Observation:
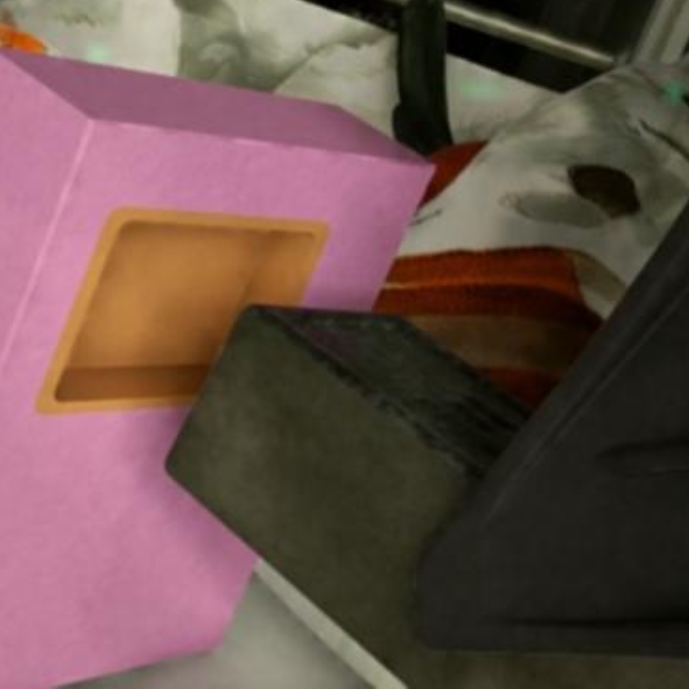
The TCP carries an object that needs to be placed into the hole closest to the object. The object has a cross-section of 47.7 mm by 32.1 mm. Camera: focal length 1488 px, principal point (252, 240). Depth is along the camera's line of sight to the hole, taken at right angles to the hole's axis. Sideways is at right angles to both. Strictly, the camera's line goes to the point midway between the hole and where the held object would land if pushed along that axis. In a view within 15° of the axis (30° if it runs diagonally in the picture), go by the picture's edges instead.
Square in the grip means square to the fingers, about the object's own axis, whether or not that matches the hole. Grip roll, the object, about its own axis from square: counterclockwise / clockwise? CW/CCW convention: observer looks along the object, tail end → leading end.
counterclockwise
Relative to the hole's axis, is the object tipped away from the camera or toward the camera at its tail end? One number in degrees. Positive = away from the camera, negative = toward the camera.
+4
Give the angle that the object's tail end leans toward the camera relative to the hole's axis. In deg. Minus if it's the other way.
-4
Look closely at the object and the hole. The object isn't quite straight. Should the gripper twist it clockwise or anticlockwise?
anticlockwise
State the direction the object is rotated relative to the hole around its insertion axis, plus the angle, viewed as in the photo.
clockwise, 5°
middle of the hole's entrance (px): (191, 313)
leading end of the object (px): (282, 384)
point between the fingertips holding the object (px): (492, 593)
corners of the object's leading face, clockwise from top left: (241, 297), (396, 310), (316, 456), (154, 467)
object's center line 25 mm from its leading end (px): (390, 469)
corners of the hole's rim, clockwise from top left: (121, 219), (318, 232), (249, 392), (49, 403)
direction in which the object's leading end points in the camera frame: [-0.68, -0.49, 0.54]
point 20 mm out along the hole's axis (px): (263, 371)
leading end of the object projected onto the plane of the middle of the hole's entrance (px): (192, 312)
